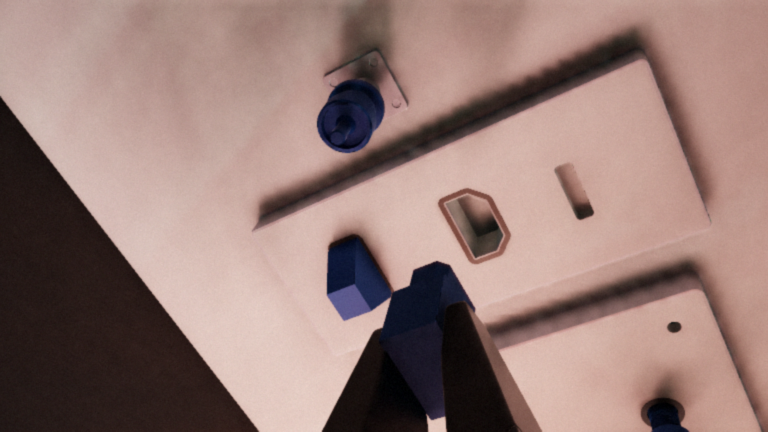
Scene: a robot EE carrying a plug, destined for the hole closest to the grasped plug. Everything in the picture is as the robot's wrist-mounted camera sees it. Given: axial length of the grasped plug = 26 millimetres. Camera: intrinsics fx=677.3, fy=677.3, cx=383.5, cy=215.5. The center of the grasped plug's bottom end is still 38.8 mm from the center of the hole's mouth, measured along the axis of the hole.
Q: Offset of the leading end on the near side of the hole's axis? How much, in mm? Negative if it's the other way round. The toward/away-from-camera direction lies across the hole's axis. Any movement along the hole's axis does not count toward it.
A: 3.2
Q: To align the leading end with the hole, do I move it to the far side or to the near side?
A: far side
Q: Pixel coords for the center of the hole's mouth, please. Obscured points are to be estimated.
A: [477, 225]
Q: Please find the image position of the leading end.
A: [446, 292]
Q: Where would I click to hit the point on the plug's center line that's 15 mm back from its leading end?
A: [439, 335]
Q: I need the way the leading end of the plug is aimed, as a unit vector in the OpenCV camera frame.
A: [0.18, -0.48, 0.86]
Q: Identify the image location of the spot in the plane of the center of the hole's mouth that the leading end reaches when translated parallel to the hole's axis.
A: [459, 212]
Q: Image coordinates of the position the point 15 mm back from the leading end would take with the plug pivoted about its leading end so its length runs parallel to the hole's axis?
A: [440, 334]
